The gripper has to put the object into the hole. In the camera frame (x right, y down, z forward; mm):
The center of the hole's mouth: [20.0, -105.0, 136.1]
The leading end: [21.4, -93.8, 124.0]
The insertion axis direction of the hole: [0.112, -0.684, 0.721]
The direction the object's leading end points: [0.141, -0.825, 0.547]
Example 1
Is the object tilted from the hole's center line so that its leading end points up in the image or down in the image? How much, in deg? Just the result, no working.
up, 12.8 deg

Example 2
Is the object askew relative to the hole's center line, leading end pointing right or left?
right

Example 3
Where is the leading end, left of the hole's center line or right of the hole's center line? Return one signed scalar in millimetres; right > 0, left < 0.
3.3
